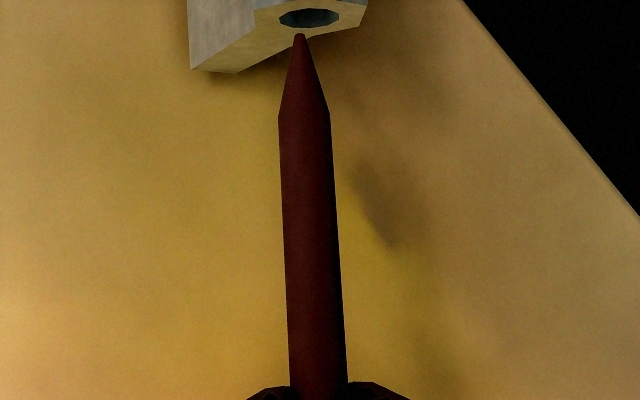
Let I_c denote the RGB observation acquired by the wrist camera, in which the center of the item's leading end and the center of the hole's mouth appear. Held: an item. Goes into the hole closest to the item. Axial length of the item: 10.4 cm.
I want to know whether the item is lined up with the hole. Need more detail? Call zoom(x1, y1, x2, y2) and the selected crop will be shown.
zoom(190, 0, 490, 300)
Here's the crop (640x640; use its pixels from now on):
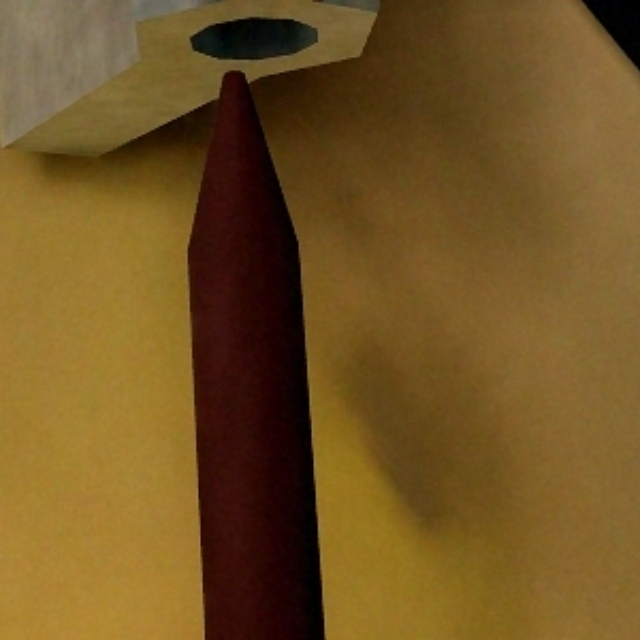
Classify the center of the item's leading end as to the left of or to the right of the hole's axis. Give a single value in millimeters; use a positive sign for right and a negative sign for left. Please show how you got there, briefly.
Leading end at x=234, y=76, hole at x=254, y=39
Gap along the axis ≈ 4.7 mm
Pushed straight in, it lands at x=231, y=24
Its miss has a component of 22.4 px left
Scale that way ≈ 10.95 px/mm
Offset = 22.4 / 10.95 = 2.0 mm
Answer: -2.0
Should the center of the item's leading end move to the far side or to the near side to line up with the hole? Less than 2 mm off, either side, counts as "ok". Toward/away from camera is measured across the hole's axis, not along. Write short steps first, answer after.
Leading end at x=234, y=76, hole at x=254, y=39
Gap along the axis ≈ 4.7 mm
Pushed straight in, it lands at x=231, y=24
Its miss has a component of 16.6 px to the near side
Scale that way ≈ 3.6 px/mm
Offset = 16.6 / 3.6 = 4.6 mm
Answer: far side
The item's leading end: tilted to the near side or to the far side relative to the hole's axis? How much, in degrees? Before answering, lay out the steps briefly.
If it were straight, the item would be seen about 73° from end-on
It's seen about 61° from end-on
Its rear end leans 73 - 61 = 12° to the near side, so its leading end points to the far side
Answer: far side, 12 deg
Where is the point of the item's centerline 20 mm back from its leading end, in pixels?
x=245, y=286
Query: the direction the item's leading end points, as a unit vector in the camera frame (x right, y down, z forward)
[-0.06, -0.97, 0.25]
